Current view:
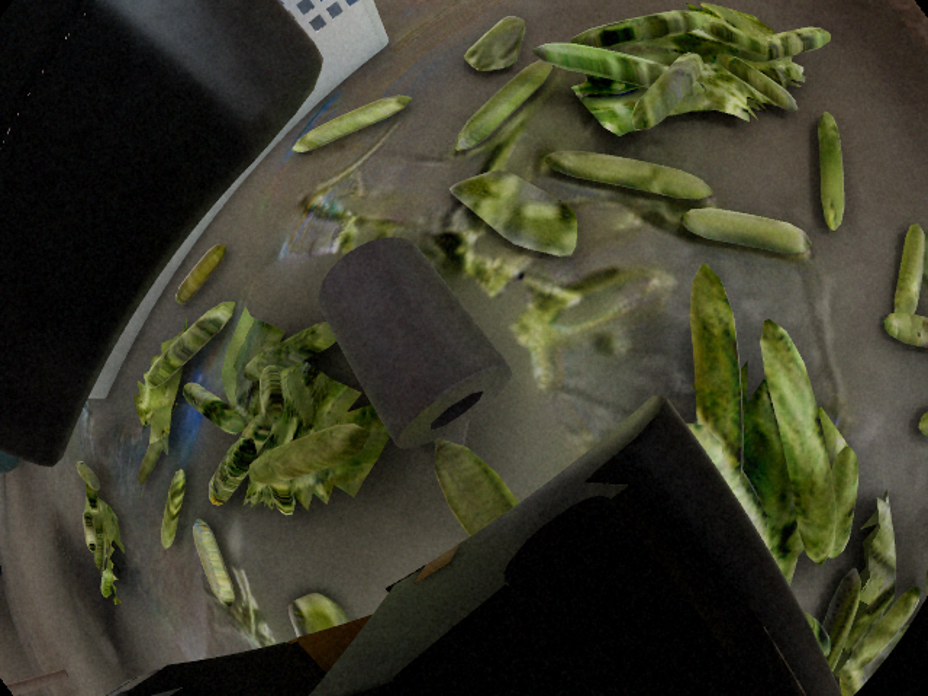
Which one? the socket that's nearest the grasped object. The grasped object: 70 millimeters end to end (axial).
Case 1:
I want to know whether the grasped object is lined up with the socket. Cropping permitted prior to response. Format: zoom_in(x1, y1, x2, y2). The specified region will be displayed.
zoom_in(350, 370, 540, 560)
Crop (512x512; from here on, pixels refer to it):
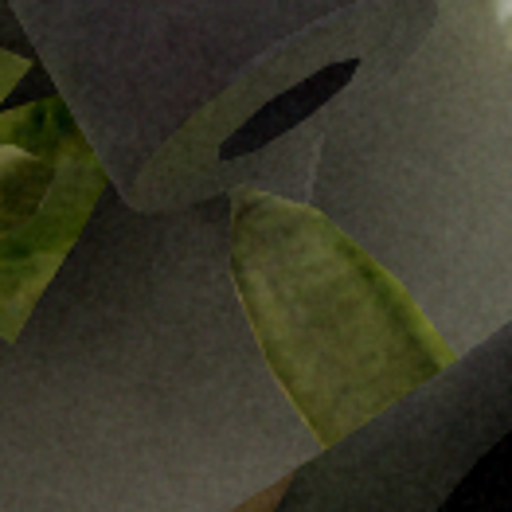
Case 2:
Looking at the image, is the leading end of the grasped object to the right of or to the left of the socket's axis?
left
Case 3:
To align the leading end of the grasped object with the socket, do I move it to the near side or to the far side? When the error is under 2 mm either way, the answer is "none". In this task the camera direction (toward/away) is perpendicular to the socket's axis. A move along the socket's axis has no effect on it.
near side
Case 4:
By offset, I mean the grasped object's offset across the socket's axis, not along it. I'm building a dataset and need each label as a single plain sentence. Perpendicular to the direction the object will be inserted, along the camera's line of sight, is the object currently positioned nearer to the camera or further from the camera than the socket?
It is positioned further from the camera.
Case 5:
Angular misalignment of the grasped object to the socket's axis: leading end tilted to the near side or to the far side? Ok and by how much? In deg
near side, 1°
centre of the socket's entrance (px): [288, 110]
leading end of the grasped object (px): [240, 194]
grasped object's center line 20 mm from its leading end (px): [375, 387]
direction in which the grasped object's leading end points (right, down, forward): [-0.57, -0.75, 0.34]
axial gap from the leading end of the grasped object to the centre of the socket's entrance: 2.7 mm
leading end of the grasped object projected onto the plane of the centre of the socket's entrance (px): [223, 167]
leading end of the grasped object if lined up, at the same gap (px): [306, 137]
